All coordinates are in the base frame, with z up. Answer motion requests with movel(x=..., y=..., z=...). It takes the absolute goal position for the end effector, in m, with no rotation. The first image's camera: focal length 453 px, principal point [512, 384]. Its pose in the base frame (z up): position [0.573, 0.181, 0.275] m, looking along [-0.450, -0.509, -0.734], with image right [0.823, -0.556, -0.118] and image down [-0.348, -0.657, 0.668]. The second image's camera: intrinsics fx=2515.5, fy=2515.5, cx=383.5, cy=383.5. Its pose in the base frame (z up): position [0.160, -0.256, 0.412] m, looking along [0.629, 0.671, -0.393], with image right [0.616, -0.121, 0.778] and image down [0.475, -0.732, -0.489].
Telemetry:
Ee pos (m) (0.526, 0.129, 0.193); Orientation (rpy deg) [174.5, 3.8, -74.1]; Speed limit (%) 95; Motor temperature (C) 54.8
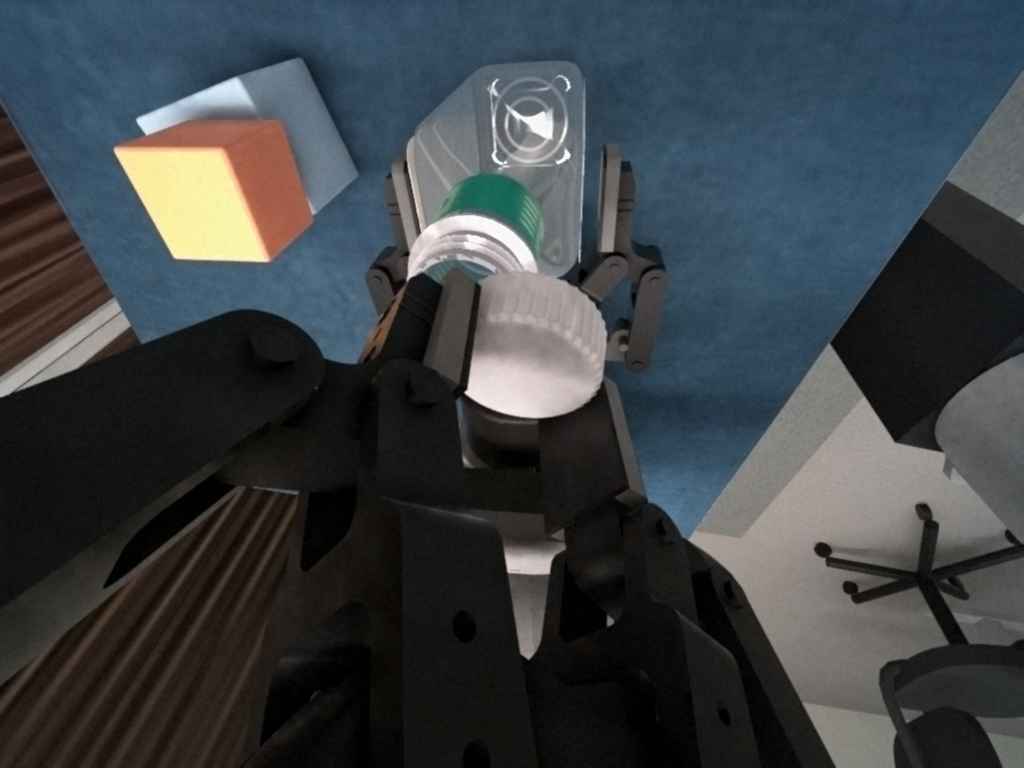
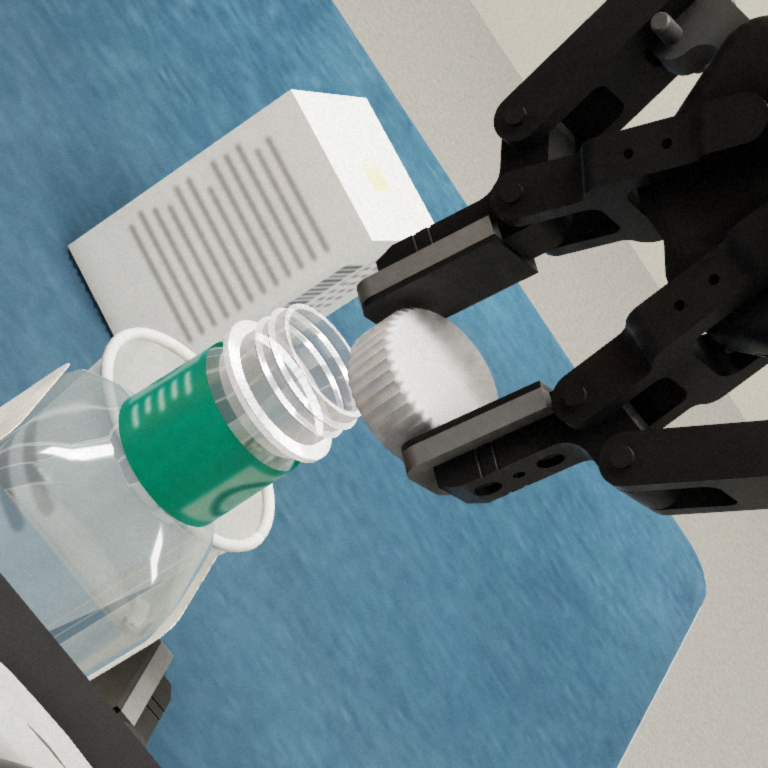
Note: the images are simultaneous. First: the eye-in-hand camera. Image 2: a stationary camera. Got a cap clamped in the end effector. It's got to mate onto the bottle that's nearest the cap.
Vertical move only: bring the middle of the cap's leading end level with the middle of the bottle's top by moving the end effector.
movel(x=0.526, y=0.129, z=0.184)
